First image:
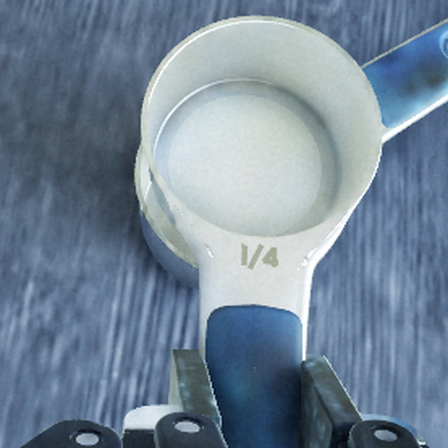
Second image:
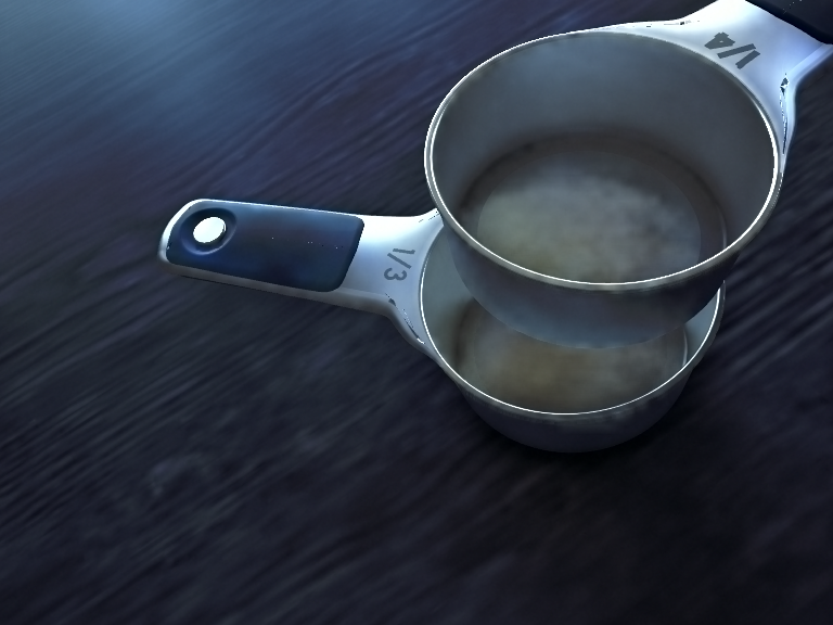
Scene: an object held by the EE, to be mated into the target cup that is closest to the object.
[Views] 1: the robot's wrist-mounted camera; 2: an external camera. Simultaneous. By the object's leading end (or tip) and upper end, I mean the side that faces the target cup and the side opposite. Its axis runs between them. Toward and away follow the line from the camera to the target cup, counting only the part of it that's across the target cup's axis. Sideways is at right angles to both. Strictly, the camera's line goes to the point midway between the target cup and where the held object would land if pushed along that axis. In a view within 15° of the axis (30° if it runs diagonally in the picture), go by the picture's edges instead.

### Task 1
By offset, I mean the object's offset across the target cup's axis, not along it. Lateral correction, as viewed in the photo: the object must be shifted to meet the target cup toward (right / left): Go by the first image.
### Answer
Right
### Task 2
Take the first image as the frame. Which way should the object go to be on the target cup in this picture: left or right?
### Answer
right
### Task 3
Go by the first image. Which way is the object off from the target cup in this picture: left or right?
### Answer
left
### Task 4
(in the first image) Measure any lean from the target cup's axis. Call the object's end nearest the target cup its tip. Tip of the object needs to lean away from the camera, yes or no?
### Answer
No
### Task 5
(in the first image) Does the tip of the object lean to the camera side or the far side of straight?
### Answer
It leans to the far side, by 5°.
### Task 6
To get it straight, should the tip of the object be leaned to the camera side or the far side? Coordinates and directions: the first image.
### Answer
Lean it 5° to the camera side.
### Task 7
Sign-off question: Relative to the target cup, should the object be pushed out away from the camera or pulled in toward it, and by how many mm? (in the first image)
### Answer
Out away from the camera, 5.1 mm
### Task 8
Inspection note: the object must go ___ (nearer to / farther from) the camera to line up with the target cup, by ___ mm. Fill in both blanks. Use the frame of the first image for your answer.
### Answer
Farther from, 5.1 mm
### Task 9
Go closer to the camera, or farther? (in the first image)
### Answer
Farther.
